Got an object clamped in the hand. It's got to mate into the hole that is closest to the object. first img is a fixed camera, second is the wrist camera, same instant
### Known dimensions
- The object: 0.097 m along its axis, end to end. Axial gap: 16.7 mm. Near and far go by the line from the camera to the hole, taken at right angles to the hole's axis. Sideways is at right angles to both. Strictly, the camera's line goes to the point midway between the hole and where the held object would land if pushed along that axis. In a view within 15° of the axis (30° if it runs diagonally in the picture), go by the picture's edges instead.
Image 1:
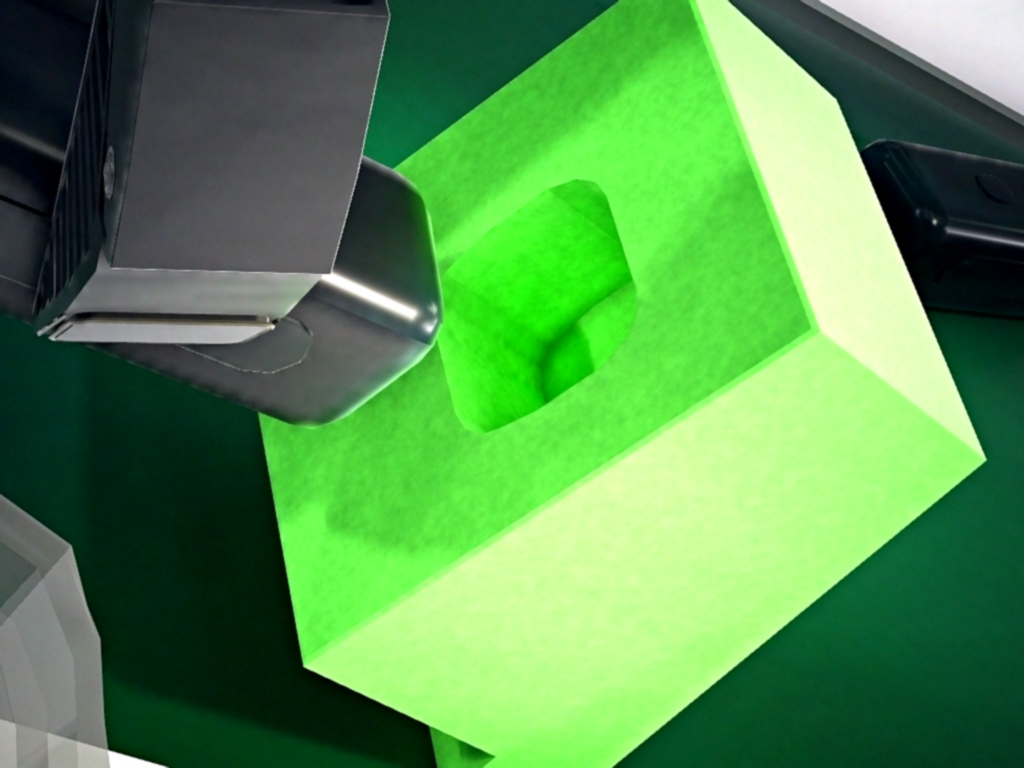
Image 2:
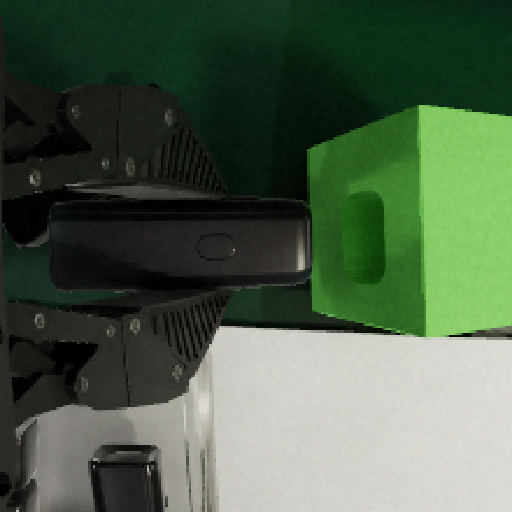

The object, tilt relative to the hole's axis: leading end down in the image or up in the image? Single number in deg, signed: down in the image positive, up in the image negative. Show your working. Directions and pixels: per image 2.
Leading end at (306, 239)
50 mm back along its center line: (177, 242)
If it were straight, that would be at (178, 242)
The difference has a component of 0.8 px down in the image
At about 2.75 px/mm, that's 0.8 / 2.75 = 0.3 mm
Its back end leans asin(0.3 / 50) = 0° that way
Answer: 0

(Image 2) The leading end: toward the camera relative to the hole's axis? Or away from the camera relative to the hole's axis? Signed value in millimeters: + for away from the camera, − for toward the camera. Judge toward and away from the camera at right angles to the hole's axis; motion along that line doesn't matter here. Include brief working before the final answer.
Image 2: leading end at (306, 239), hole at (362, 237)
Image 1: leading end at (378, 313), hole at (530, 304)
Let g be the gap along the axis, d the offset away from image 2's camera, and s the offset downward in image 2
s ≈ 0.2 mm
In image 2 it looks 21.9 mm out along the axis: 0.88 g + 0.47 d = 21.9
In image 1 it looks 13.3 mm across the axis (down is positive): 0.87 d + 0.5 s = 13.3
Solving: g = 16.8 mm, d = 15.2 mm
Answer: 15.2

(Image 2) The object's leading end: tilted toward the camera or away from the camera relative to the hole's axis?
Toward
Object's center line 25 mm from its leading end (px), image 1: (240, 253)
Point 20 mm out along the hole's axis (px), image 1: (443, 245)
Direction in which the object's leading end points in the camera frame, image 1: [0.72, 0.31, 0.62]
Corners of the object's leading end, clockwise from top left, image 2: (298, 202), (315, 204), (315, 281), (298, 269)
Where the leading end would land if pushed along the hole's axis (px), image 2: (344, 238)
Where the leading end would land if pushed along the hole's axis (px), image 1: (452, 360)
